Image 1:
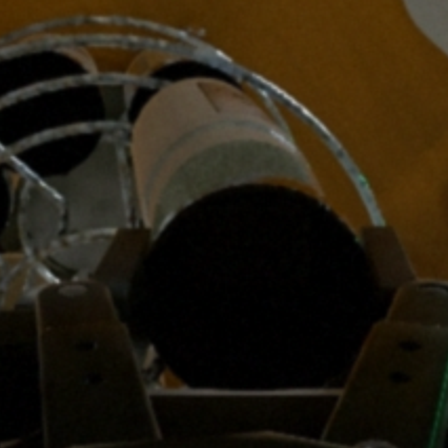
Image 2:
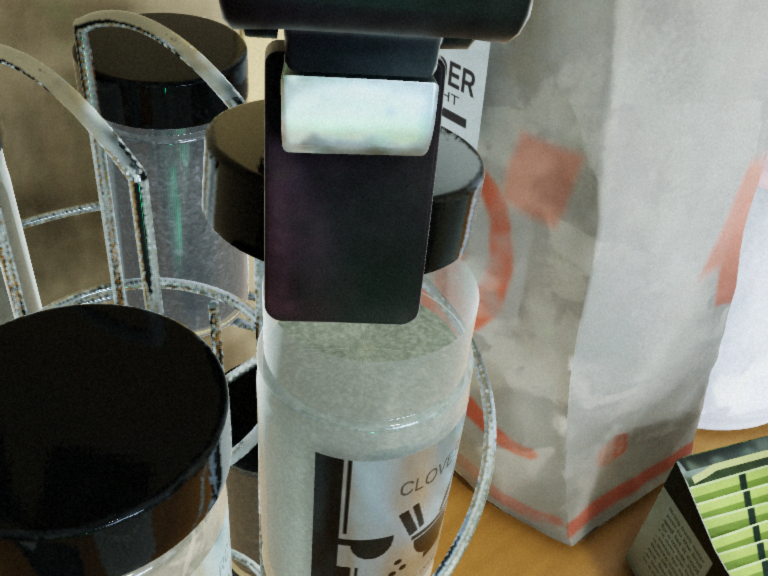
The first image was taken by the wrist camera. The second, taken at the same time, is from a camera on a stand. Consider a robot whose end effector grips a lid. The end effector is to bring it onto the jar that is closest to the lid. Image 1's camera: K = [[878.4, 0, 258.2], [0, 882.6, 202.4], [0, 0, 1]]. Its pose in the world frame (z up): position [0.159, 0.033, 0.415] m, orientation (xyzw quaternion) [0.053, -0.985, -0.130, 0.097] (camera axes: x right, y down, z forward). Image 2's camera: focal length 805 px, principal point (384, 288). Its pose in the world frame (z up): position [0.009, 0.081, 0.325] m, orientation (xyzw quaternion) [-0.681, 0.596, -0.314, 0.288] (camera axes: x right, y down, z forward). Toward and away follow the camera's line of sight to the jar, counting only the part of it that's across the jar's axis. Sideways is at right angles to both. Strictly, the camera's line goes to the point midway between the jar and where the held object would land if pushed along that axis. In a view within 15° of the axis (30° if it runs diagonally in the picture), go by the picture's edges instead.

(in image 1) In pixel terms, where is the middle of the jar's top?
(232, 208)
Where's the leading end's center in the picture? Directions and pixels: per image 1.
(256, 281)
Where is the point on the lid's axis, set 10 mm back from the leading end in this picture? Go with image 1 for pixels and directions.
(256, 295)
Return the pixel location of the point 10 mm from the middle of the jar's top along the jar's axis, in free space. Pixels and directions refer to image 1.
(239, 220)
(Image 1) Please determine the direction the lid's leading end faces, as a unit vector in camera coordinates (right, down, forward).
[-0.02, -0.20, 0.98]
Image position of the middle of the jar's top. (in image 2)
(366, 343)
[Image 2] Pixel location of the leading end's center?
(339, 213)
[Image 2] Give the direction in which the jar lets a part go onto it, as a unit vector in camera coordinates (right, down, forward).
[-0.08, 0.77, 0.64]
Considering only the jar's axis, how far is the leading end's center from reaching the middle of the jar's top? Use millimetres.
30.2 mm
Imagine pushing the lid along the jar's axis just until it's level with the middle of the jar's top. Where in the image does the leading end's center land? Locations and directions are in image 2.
(331, 342)
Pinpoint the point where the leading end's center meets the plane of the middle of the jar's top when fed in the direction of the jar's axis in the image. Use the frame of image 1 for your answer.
(234, 236)
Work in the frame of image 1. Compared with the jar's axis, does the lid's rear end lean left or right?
left
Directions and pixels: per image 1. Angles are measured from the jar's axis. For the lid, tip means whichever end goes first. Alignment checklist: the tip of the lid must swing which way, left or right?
left
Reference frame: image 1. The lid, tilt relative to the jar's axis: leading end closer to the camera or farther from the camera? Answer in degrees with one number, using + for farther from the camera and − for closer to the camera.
7.6
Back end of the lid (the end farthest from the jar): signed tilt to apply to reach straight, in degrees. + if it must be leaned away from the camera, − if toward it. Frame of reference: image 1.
7.6°
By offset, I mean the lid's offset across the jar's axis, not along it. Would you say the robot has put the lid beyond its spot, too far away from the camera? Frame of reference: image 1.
Yes
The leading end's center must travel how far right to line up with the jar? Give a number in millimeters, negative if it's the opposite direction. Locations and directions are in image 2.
6.8
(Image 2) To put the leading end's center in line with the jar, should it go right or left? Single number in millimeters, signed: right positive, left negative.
6.8
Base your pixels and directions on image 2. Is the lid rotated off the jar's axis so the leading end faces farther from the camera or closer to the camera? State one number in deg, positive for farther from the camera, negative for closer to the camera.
-9.4
